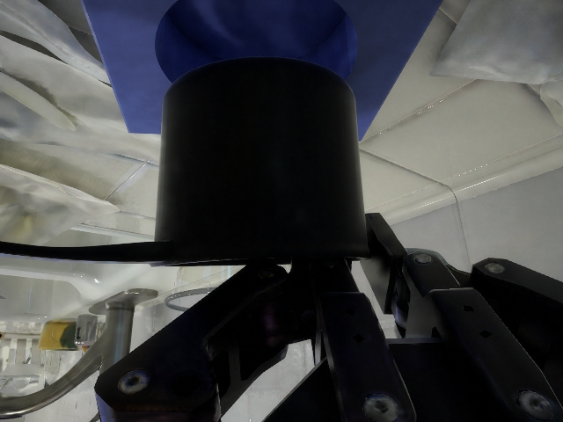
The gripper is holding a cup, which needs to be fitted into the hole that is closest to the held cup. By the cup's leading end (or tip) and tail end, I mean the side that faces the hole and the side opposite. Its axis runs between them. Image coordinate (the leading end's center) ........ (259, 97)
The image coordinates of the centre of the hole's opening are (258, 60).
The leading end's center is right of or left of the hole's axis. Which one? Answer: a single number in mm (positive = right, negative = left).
0.2
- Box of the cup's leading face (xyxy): [167, 53, 349, 127]
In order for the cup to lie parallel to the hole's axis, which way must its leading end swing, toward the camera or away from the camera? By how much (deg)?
Away, 12°
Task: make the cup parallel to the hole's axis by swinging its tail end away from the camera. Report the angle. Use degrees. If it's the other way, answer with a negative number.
-12
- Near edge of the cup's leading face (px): (258, 52)
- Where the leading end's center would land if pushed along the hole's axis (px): (258, 72)
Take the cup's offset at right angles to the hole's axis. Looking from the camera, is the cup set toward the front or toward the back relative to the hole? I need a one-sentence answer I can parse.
It is set toward the back.
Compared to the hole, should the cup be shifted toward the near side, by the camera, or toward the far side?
Toward the near side, 6.6 mm.
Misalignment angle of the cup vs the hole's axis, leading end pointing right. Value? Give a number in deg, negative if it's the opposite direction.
-1
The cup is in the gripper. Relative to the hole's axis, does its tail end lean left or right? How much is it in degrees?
Right, 1°
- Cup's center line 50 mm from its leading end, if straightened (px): (261, 223)
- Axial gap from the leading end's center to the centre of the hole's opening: 11.8 mm
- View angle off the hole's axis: 50°
